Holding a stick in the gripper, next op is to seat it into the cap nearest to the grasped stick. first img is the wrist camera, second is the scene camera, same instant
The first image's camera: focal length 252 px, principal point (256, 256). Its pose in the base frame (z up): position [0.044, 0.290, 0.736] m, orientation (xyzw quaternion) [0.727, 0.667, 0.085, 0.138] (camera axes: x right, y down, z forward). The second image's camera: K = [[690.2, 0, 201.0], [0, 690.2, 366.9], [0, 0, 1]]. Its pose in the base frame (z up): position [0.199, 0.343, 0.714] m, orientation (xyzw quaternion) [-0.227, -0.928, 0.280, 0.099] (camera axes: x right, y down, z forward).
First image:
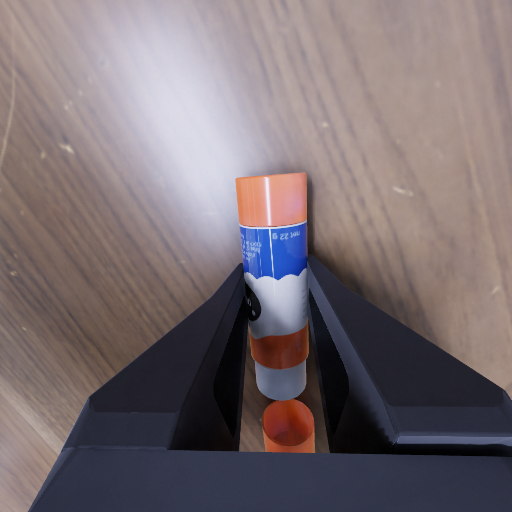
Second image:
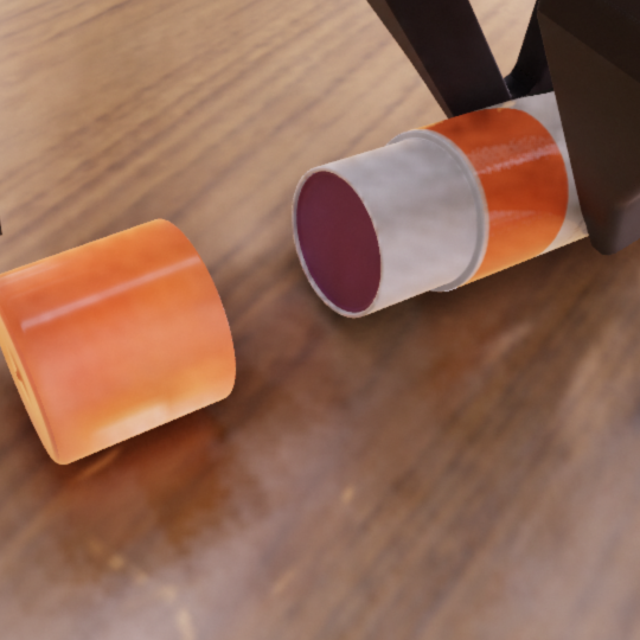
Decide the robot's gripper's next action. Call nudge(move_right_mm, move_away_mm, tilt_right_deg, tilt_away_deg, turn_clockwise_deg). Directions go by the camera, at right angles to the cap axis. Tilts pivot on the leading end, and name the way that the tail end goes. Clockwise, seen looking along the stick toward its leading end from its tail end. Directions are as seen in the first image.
nudge(1.7, 0.2, -1, -1, 0)

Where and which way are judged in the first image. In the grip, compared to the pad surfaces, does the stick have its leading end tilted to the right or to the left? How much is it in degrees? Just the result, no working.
0°

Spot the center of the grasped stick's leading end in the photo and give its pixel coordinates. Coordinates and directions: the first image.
(281, 379)

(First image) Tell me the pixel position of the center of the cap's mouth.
(287, 419)

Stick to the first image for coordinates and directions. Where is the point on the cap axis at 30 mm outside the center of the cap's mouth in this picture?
(284, 373)

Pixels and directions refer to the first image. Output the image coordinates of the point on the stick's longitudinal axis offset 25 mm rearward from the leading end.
(278, 336)

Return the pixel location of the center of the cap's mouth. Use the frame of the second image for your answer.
(187, 311)

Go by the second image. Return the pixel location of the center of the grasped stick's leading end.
(333, 244)

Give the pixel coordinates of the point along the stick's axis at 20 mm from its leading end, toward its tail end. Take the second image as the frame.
(433, 210)

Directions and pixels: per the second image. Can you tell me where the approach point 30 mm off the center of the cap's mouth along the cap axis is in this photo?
(356, 246)

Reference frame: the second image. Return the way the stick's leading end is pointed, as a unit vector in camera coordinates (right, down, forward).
[-0.89, 0.34, -0.31]

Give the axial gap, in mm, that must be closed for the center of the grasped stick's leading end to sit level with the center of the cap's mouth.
27 mm

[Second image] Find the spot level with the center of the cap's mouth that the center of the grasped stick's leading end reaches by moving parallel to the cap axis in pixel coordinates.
(182, 301)

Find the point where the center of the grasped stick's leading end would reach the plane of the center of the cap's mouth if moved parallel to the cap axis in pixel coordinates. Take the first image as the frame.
(284, 420)
